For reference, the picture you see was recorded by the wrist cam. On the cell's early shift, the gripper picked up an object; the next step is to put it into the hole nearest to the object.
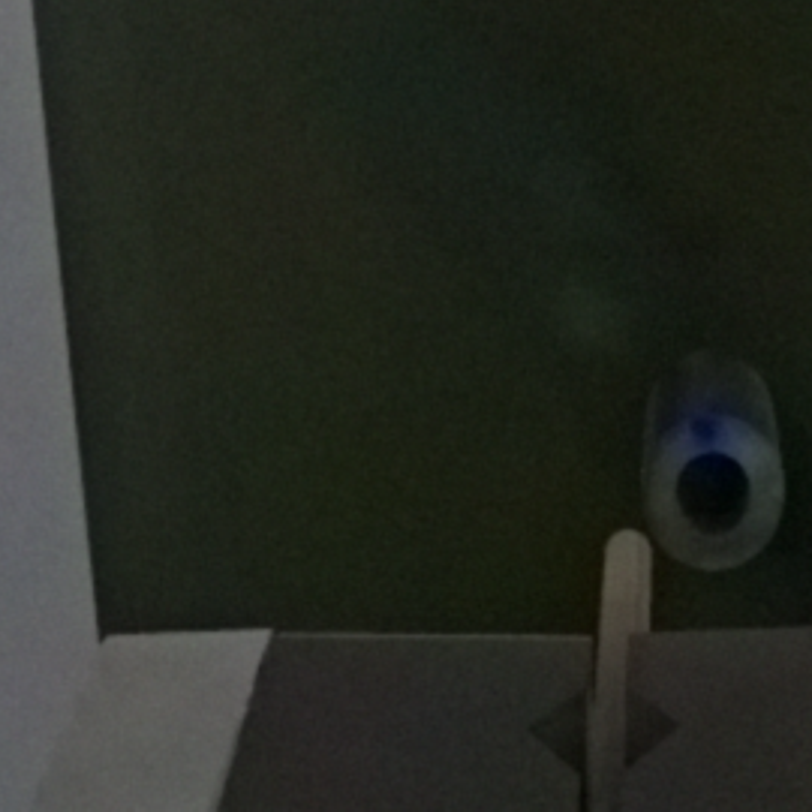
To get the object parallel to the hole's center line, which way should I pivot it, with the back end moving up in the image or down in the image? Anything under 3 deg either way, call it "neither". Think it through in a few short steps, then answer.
Leading end at (628, 551)
20 mm back along its center line: (618, 737)
If it were straight, that would be at (616, 697)
The difference has a component of 40.4 px down in the image
At about 30.08 px/mm, that's 40.4 / 30.08 = 1.3 mm
Its back end leans asin(1.3 / 20) = 4° that way, so its leading end points up in the image
=> Up
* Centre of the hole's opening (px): (713, 493)

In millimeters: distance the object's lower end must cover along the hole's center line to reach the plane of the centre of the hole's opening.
Hard to tell when looking along the axis: about 7 to 22 mm. A look from the side would settle it.
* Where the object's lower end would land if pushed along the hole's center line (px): (632, 493)
